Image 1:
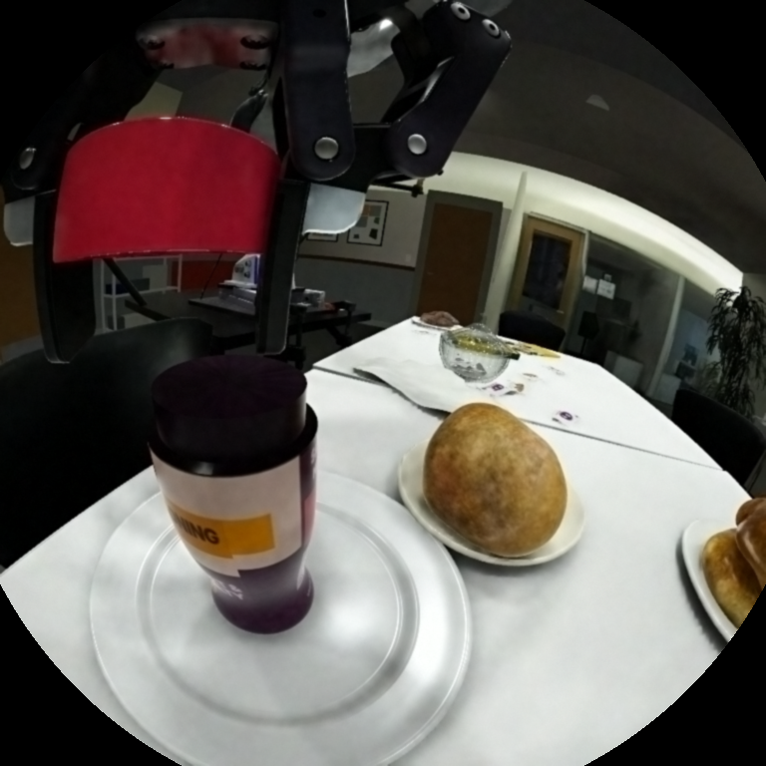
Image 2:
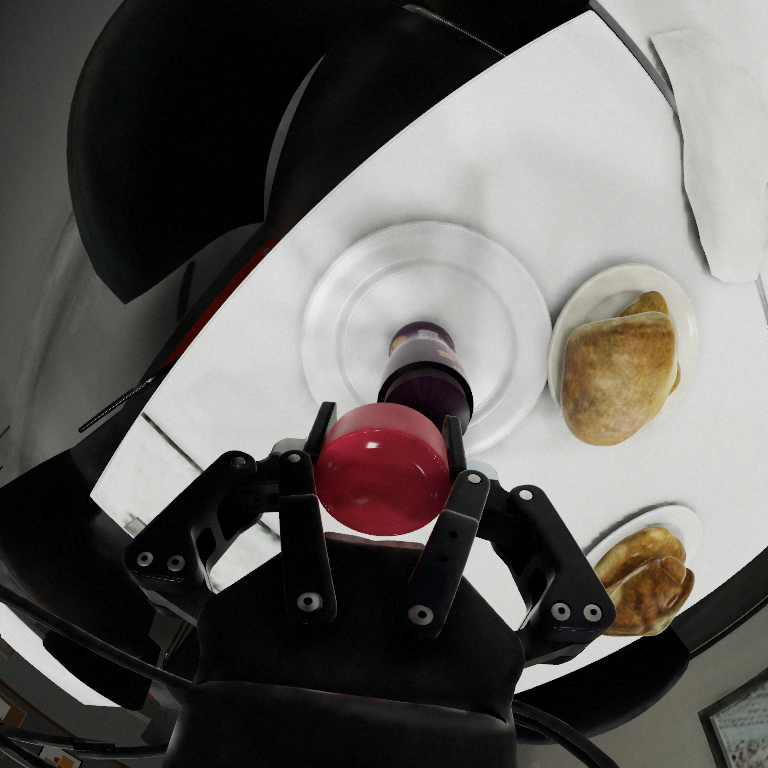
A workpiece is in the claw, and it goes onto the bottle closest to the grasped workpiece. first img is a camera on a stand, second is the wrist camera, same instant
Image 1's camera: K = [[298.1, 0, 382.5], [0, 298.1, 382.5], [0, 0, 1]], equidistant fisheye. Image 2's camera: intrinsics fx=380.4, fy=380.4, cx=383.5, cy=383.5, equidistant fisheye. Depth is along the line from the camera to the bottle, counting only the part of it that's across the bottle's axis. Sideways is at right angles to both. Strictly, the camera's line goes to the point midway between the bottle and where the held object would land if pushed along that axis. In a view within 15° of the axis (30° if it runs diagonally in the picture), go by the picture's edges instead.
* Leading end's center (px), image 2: [385, 457]
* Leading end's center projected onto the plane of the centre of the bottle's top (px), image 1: [164, 388]
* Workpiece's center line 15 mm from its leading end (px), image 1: [168, 186]
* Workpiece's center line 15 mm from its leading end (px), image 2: [382, 479]
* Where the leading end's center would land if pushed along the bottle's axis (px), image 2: [389, 421]

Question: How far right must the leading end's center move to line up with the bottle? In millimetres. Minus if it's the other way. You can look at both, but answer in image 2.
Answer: 17.2

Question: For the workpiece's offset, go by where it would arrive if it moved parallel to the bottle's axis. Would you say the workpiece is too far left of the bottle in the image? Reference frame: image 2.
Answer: Yes
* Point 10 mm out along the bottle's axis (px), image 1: [227, 341]
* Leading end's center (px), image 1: [160, 253]
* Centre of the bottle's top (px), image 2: [426, 417]
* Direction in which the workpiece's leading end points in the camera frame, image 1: [-0.16, 0.92, 0.36]
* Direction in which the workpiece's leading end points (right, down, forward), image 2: [0.07, -0.37, 0.92]
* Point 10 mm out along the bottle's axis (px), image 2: [426, 427]

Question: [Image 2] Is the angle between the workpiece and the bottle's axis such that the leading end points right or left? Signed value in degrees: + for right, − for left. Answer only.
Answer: -0.1
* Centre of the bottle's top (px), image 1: [228, 378]

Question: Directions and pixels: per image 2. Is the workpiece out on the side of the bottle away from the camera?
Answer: Yes
